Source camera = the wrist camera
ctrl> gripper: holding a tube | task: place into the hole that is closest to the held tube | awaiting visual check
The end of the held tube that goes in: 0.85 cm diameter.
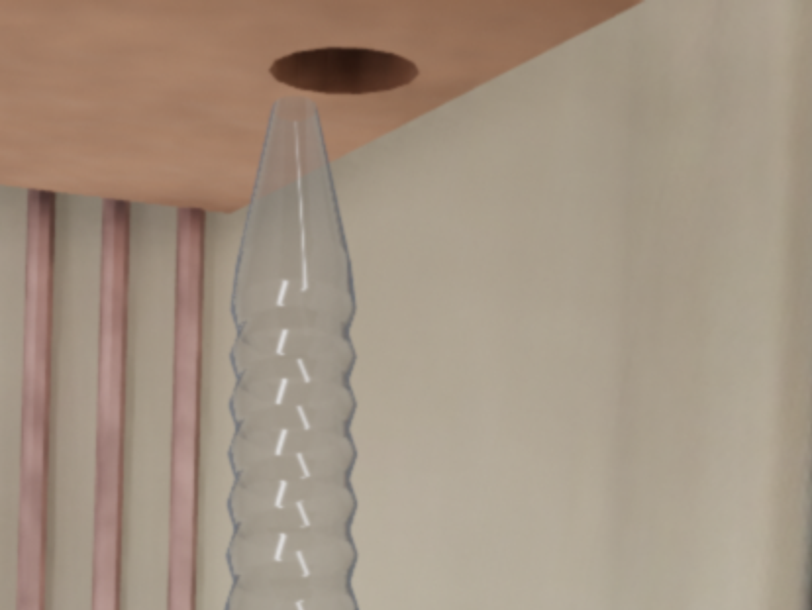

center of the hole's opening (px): (344, 71)
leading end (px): (294, 108)
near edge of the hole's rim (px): (345, 47)
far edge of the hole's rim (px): (342, 94)
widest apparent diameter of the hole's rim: 149 px
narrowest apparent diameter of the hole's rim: 46 px
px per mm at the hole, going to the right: 12.7
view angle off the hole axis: 72.6°
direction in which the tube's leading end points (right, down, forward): [0.00, -0.94, 0.34]
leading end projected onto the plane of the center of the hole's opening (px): (295, 77)
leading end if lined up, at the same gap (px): (343, 103)

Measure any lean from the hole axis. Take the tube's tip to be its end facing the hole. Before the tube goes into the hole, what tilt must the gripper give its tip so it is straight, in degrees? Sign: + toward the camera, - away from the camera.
+18.4°

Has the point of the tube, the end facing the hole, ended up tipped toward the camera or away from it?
Away from it

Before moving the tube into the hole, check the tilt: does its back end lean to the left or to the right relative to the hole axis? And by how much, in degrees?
1.1° right

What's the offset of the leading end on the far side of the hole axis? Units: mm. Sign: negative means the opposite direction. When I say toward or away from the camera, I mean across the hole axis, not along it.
2

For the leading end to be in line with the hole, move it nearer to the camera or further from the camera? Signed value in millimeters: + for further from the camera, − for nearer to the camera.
-2
